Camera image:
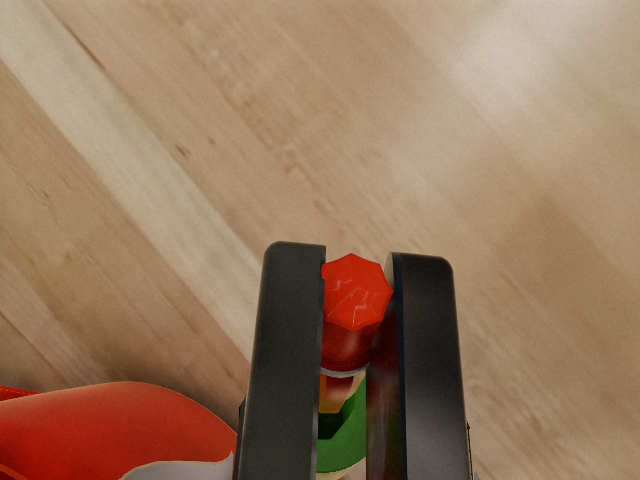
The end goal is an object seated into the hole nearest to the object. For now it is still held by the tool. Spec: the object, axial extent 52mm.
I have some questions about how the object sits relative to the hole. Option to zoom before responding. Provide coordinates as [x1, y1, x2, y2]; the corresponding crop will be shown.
[240, 280, 440, 480]
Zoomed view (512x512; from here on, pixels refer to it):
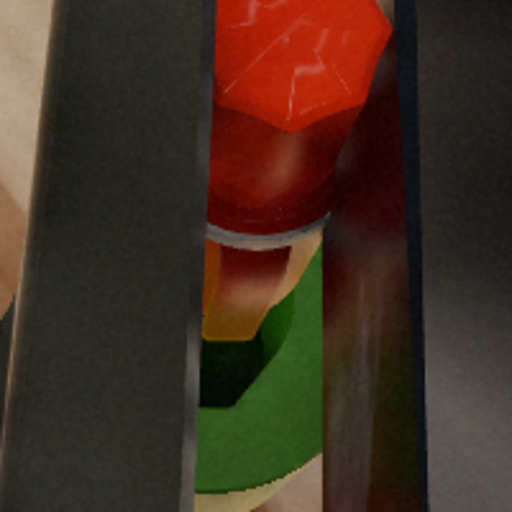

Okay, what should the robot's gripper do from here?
It's lined up and straight, so slide it straight in.

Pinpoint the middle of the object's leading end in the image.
[226, 244]

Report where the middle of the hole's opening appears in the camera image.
[208, 309]

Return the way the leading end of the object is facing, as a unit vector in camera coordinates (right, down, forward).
[-0.04, 0.33, 0.94]

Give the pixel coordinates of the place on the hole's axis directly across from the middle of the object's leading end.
[227, 247]

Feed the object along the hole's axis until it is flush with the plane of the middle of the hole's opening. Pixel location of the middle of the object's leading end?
[207, 307]
